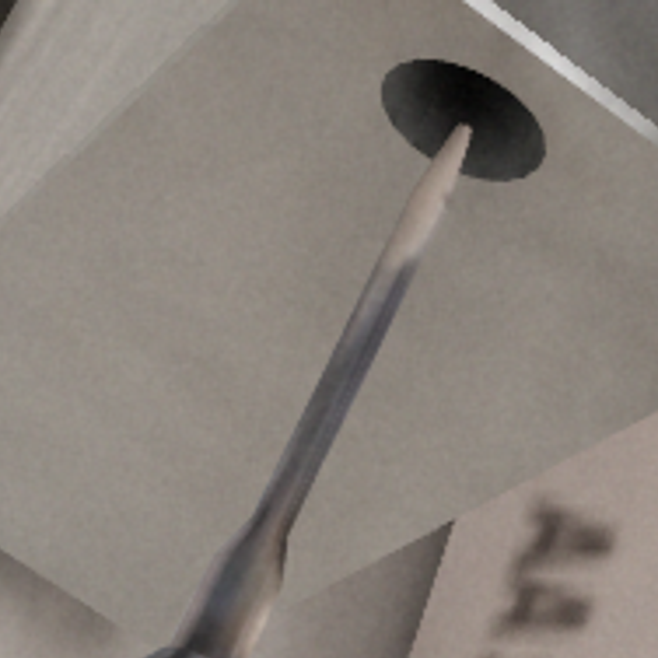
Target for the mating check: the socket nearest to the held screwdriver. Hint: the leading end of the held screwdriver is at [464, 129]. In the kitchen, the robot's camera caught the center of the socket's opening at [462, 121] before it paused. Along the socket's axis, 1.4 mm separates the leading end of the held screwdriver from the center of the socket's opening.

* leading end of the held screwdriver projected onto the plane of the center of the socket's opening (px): [478, 100]
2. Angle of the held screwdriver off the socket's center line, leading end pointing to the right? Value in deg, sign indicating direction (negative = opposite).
0
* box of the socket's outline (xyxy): [380, 59, 544, 180]
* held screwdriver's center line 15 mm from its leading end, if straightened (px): [307, 444]
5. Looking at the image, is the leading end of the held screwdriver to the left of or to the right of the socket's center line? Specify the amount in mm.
0.2 mm right
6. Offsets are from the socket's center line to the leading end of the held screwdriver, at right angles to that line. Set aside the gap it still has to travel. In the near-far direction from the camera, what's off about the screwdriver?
It's too near the camera.
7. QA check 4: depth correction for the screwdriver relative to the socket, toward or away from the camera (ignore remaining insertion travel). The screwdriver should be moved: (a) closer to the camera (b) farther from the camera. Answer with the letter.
b
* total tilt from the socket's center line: 0 deg
